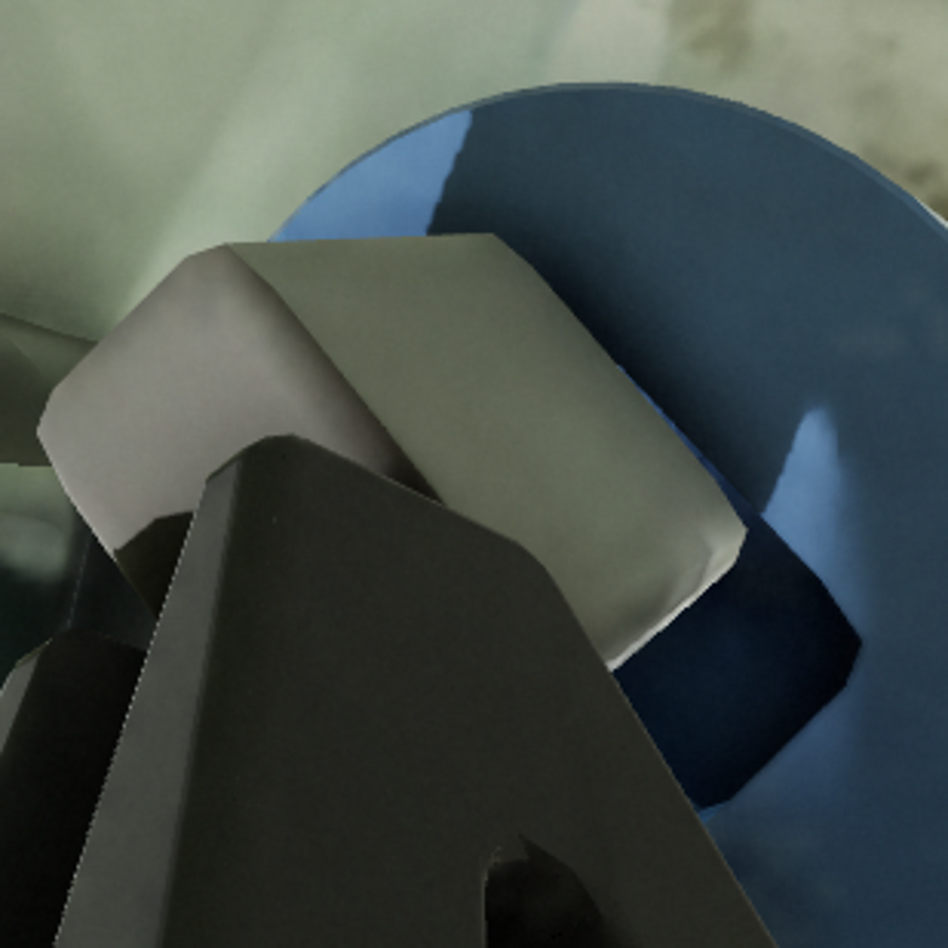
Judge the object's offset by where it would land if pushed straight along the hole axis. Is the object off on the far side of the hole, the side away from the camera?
Yes
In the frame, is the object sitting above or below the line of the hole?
Above
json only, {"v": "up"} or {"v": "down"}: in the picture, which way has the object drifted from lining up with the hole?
{"v": "up"}
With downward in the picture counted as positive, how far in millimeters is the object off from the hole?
-6.4 mm
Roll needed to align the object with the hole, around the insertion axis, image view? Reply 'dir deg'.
ccw 3
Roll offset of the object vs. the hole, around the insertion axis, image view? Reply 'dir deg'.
cw 3
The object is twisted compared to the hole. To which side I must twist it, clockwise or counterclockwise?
Counterclockwise
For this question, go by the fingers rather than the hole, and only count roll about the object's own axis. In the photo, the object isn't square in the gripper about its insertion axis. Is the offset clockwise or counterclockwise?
Counterclockwise
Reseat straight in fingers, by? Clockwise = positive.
+10°
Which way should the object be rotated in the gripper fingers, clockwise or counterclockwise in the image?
Clockwise
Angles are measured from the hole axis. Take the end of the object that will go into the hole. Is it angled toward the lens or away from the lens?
Toward the lens
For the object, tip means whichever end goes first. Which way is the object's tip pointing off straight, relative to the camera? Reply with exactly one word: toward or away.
toward
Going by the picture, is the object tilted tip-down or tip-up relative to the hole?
tip-up
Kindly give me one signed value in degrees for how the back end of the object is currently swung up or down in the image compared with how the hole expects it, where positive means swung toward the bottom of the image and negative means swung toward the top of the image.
+5°
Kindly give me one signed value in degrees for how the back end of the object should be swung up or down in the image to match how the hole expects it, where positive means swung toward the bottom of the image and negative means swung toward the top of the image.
-5°
